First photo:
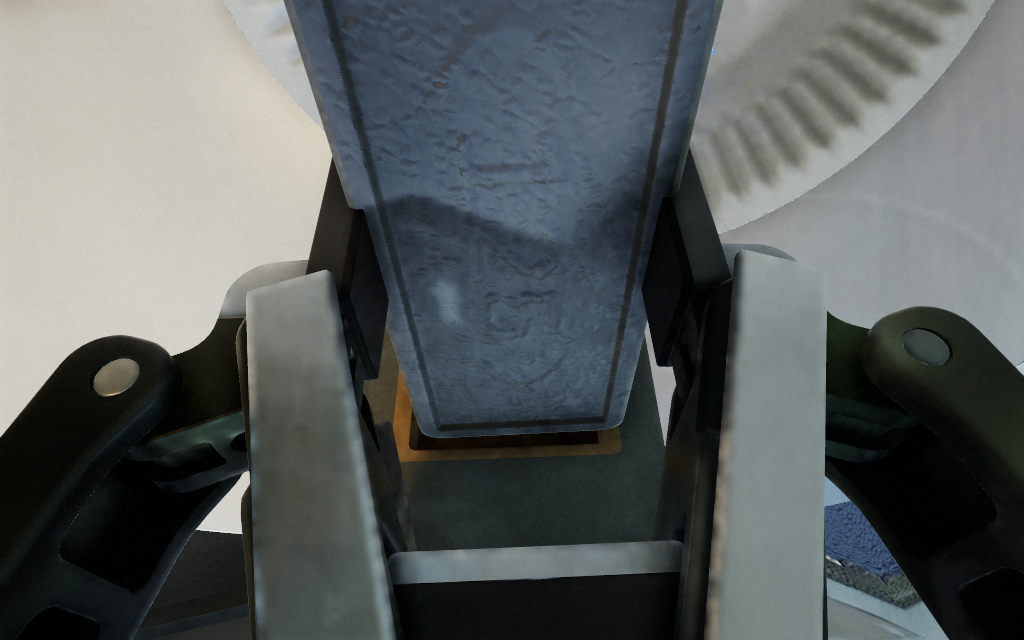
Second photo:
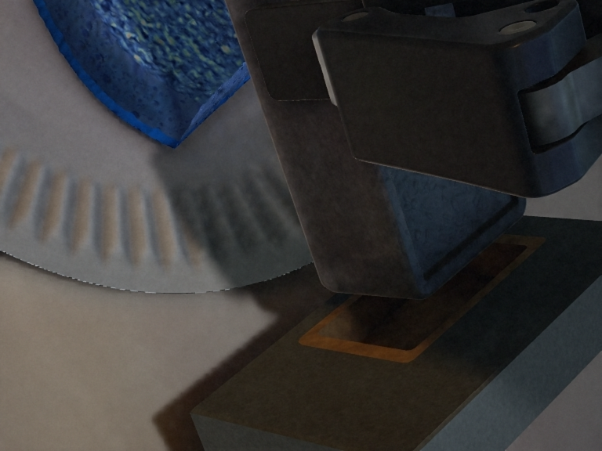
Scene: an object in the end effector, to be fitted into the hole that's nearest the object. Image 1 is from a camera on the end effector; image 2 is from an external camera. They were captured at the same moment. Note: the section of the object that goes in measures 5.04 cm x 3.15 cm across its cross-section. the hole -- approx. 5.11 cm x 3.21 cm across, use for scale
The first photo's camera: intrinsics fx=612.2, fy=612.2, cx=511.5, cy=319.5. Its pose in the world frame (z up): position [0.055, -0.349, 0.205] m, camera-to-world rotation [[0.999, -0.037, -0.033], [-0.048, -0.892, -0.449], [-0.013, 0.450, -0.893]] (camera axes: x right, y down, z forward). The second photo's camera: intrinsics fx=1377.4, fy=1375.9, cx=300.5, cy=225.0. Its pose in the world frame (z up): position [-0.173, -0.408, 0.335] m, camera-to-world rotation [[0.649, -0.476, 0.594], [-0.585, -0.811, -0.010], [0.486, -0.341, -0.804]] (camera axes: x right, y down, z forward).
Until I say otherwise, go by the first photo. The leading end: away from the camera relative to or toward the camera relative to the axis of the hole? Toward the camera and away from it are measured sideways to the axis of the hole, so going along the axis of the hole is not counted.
Toward
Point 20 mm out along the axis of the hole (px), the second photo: (401, 220)
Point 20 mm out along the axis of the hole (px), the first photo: (499, 354)

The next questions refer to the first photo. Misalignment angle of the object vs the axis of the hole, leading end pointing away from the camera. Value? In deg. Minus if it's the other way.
-1.2

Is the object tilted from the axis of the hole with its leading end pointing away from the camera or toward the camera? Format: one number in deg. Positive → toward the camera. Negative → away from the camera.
+1.2
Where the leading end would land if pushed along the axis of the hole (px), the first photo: (520, 397)
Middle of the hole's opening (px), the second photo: (423, 289)

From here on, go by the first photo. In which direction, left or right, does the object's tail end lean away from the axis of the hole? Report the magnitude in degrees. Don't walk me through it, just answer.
Right, 1.3°
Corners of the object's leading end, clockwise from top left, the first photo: (432, 340), (599, 331), (615, 431), (428, 441)
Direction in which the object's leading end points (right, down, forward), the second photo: [0.30, 0.89, 0.35]
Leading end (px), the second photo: (429, 255)
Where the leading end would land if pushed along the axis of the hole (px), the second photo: (437, 282)
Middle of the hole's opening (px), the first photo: (504, 393)
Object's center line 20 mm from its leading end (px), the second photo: (408, 184)
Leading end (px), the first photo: (519, 383)
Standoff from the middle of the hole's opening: 7.9 mm

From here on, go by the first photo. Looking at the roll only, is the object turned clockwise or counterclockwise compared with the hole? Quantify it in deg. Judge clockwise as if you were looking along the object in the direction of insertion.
Counterclockwise, 1.4°

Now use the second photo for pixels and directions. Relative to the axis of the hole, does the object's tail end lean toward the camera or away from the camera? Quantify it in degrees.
Away, 1.8°

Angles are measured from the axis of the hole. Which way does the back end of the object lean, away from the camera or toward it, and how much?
Away from the camera, 1.8 degrees.
